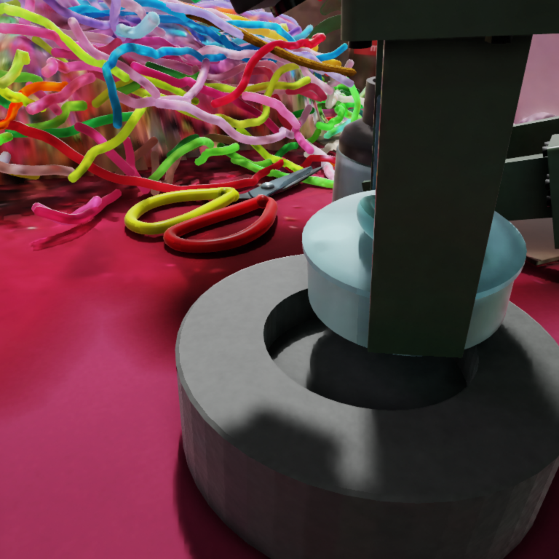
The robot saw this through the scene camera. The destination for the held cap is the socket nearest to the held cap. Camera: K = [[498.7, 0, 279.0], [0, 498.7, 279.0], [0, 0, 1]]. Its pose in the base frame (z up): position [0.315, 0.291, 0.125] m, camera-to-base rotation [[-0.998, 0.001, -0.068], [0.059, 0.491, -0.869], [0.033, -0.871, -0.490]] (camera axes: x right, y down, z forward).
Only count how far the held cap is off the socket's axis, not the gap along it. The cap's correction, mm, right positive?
-9 mm

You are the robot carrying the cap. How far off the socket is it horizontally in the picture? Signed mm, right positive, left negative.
+9 mm

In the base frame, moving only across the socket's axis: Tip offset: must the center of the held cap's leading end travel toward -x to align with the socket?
no

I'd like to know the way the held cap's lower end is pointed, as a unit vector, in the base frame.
[-0.09, -0.08, -0.99]

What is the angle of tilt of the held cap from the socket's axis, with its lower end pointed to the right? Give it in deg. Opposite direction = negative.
3

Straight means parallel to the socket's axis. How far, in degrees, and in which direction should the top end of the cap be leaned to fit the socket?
3° to the right

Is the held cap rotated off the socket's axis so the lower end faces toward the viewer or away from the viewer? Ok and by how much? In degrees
away, 6°

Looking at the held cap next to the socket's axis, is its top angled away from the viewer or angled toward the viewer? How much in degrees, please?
toward, 6°

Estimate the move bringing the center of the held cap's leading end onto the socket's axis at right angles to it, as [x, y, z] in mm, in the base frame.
[14.1, 14.3, 0.0]

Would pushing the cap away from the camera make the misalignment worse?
Yes

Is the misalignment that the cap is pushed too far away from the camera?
Yes

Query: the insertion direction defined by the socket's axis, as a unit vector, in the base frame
[0.00, 0.00, -1.00]

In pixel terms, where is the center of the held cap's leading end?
(403,292)

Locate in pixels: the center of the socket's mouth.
(368,334)

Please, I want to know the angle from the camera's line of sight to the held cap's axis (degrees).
55°

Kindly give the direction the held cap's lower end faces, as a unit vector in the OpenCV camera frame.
[0.05, 0.83, 0.56]

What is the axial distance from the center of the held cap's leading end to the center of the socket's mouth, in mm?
7 mm

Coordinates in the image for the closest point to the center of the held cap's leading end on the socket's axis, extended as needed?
(371,316)

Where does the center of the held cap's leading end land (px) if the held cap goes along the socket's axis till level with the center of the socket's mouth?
(400,310)

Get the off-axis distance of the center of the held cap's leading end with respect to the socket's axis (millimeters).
20 mm
